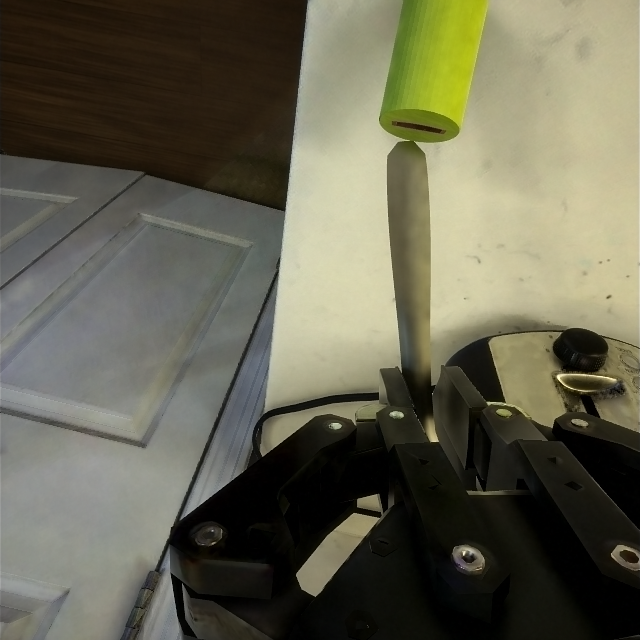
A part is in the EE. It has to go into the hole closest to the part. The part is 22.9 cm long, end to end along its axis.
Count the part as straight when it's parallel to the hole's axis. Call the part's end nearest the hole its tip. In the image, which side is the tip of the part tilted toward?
Left

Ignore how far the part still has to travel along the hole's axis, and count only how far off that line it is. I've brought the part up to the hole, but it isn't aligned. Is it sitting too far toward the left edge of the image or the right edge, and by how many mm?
The left edge, 4 mm

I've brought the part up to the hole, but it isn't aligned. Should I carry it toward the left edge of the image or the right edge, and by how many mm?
The right edge, 4 mm

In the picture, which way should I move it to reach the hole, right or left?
right

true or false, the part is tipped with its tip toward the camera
false

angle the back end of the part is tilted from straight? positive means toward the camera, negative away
+8°
